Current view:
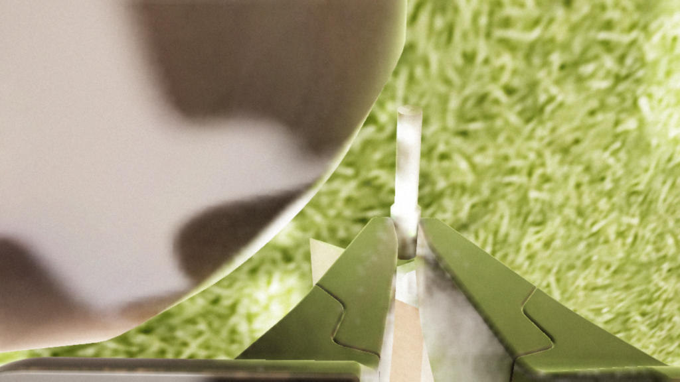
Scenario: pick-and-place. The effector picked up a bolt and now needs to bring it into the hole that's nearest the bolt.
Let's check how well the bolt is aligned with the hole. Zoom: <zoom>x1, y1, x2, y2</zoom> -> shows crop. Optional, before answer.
<zoom>280, 100, 560, 380</zoom>
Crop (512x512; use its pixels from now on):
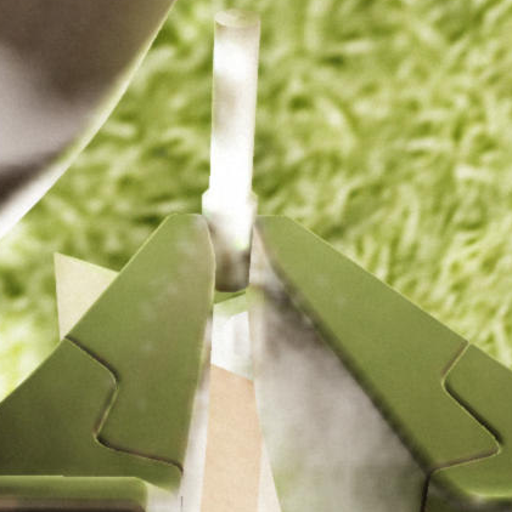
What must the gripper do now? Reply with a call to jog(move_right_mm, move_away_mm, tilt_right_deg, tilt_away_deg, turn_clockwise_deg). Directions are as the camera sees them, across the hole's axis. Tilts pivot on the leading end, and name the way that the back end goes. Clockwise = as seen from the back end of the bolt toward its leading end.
jog(4.2, -3.4, 0, 0, 0)
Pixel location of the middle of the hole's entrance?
(262, 335)
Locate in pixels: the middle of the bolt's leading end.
(226, 275)
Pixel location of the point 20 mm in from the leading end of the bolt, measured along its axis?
(233, 119)
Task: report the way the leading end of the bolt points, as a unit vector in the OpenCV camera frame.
[0.03, 0.84, 0.54]
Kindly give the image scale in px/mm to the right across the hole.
9.2
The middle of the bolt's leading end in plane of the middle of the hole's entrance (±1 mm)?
No
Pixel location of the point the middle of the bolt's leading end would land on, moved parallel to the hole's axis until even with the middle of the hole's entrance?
(225, 312)
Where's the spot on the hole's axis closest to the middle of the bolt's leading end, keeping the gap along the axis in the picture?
(264, 297)
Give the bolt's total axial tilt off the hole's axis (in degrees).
0
